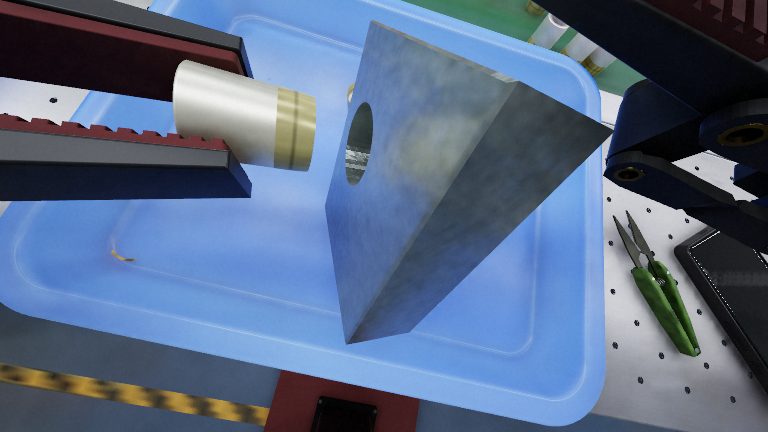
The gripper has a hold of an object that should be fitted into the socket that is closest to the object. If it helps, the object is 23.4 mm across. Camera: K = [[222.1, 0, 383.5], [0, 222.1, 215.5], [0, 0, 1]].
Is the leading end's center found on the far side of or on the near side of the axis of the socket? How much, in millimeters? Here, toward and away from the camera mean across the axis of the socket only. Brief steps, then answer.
Leading end at (309, 135), socket at (357, 145)
Gap along the axis ≈ 15.6 mm
Pushed straight in, it lands at (355, 145)
Its miss has a component of 1.4 px to the far side
Scale that way ≈ 0.84 px/mm
Offset = 1.4 / 0.84 = 1.7 mm
So: Far side, 1.7 mm
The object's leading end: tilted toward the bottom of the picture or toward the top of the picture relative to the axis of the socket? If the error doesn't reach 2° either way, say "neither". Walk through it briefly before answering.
Leading end at (309, 135)
30 mm back along its center line: (189, 111)
If it were straight, that would be at (190, 110)
The difference has a component of 0.7 px toward the bottom of the picture
At about 4.08 px/mm, that's 0.7 / 4.08 = 0.2 mm
Its rear end leans asin(0.2 / 30) = 0° that way
So: neither
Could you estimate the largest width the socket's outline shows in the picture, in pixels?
85 px
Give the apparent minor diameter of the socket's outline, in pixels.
25 px
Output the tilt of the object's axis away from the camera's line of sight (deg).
83°
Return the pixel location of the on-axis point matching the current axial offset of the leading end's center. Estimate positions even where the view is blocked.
(310, 135)
